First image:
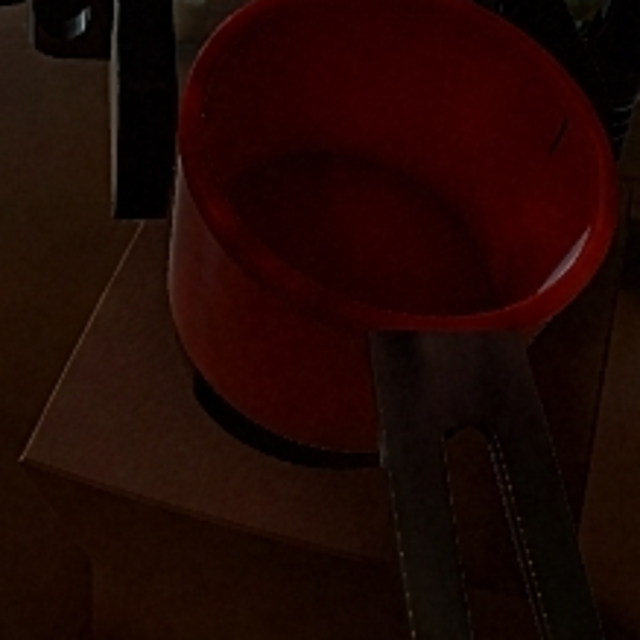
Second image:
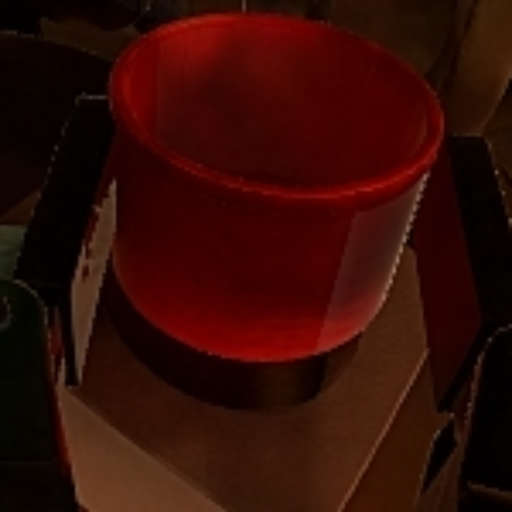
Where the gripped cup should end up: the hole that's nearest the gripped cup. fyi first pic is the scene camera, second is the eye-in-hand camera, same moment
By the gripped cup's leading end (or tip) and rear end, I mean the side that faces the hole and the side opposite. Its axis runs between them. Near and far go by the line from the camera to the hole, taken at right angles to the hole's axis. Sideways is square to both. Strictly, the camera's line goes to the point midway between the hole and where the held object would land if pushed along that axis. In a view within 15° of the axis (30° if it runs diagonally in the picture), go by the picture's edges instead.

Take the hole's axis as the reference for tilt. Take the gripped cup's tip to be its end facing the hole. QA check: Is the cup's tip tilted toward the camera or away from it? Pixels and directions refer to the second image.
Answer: The tip is tilted 3° toward the camera.

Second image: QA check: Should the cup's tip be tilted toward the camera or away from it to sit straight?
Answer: The tip should be tilted 3° away from the camera.

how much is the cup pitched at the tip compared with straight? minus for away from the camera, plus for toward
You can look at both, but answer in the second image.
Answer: +3°

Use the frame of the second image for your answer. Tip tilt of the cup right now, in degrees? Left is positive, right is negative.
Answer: -16°

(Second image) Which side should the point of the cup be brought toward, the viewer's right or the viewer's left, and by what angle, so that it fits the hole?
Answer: The viewer's left, 16°

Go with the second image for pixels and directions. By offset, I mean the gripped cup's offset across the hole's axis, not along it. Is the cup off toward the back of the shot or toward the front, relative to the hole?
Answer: Toward the back

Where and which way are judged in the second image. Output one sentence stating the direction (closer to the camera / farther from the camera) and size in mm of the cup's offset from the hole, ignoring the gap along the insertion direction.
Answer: The cup is 1.4 mm farther from the camera.

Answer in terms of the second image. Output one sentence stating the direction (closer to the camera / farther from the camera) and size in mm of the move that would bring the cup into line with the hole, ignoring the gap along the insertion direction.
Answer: Move it 1.4 mm closer to the camera.
